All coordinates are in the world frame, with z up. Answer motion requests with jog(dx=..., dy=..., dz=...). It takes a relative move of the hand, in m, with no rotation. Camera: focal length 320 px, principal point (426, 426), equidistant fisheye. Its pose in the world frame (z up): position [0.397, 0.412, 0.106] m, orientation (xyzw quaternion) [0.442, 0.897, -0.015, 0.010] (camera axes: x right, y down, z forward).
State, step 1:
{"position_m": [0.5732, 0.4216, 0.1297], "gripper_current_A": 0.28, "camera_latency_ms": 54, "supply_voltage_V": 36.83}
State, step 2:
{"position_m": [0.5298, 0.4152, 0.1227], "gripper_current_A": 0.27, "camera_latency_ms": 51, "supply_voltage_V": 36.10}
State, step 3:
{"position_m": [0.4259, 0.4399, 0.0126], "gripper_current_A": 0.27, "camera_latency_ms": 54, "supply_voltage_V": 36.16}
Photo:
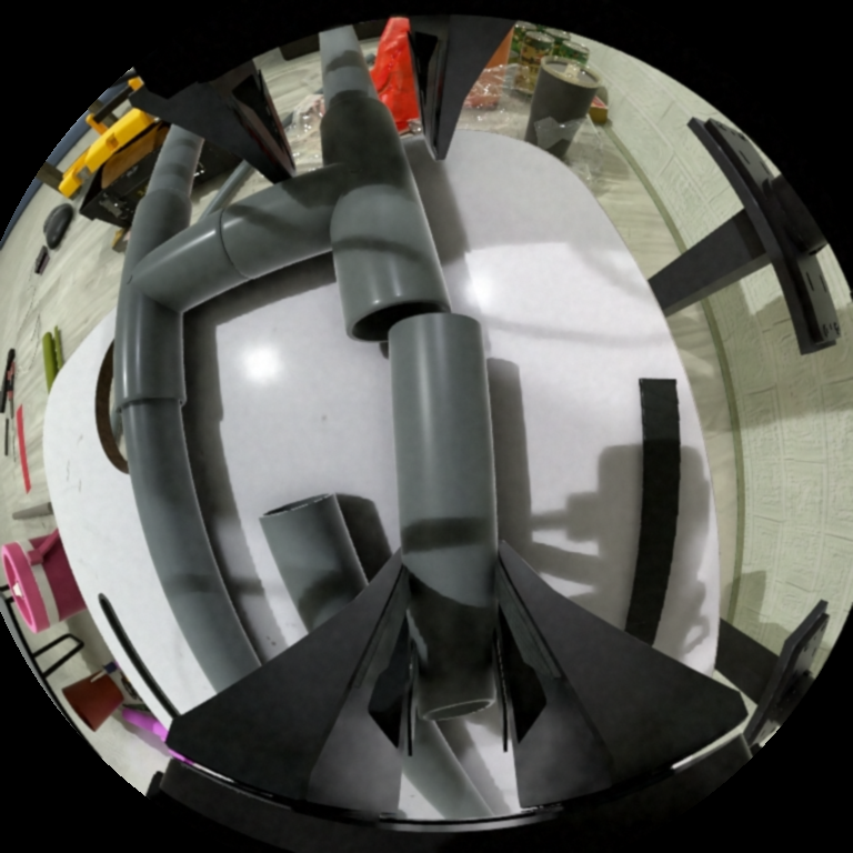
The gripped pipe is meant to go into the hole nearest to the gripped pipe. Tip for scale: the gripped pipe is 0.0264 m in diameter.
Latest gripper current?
0.27 A

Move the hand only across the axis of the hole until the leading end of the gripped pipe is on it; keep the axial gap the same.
jog(dx=0.0073, dy=-0.0061, dz=-0.0027)

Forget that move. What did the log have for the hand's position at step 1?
[0.5732, 0.4216, 0.1297]

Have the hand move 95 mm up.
jog(dx=0.0000, dy=0.0000, dz=0.0950)
